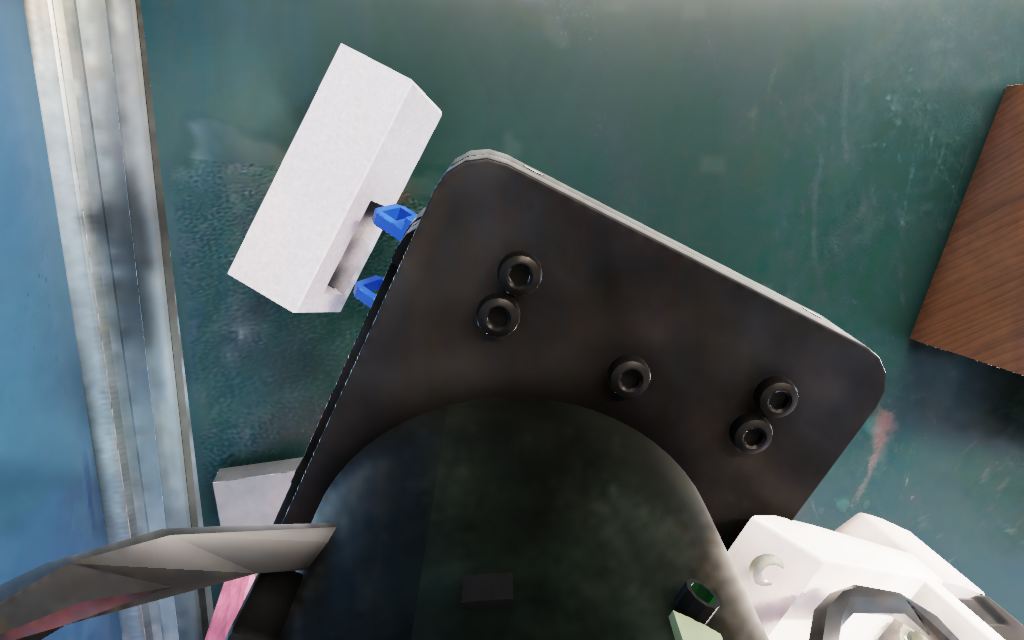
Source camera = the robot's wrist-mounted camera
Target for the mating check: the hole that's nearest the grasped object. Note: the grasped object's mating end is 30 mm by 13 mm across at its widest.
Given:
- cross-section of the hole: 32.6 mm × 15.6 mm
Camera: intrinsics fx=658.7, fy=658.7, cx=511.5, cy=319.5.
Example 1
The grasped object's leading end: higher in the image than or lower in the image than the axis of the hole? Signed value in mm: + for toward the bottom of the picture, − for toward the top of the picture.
-3.0
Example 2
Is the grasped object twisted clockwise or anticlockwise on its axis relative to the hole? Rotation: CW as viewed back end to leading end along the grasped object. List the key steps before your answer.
Across its leading end, its midline runs from (362, 288) to (385, 205)
Matched to the hole, that would run from (350, 289) to (397, 206)
So it's rolled about 24° anticlockwise
=> Anticlockwise
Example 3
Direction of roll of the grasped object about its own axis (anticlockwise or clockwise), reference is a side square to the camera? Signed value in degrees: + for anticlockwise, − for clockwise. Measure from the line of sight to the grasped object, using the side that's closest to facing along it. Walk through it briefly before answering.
Across its leading end, its midline runs from (362, 288) to (385, 205)
Square to the camera, that would run from (346, 288) to (400, 208)
So it's rolled about 33° anticlockwise
=> 33
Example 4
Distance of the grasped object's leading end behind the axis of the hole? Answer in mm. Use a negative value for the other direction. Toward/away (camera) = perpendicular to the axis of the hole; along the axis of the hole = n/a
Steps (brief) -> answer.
Leading end at (373, 248), hole at (356, 249)
Gap along the axis ≈ 7.2 mm
Pushed straight in, it lands at (354, 237)
Its miss has a component of 7.9 px toward the viewer
Scale that way ≈ 1.25 px/mm
Offset = 7.9 / 1.25 = 6.3 mm
=> -6.3
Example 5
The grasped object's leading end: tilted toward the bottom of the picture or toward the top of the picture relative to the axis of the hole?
Up
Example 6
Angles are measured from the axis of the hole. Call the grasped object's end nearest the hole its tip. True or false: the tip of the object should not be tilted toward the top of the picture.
True
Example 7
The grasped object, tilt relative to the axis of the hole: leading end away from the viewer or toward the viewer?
Away
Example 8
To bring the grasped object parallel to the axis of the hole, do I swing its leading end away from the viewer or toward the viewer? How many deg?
Toward, 11°
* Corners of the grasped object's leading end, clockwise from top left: (372, 208), (397, 202), (375, 284), (350, 292)
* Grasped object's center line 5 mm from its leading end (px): (385, 256)
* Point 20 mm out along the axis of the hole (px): (409, 279)
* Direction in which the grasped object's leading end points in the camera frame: [-0.79, -0.52, 0.32]
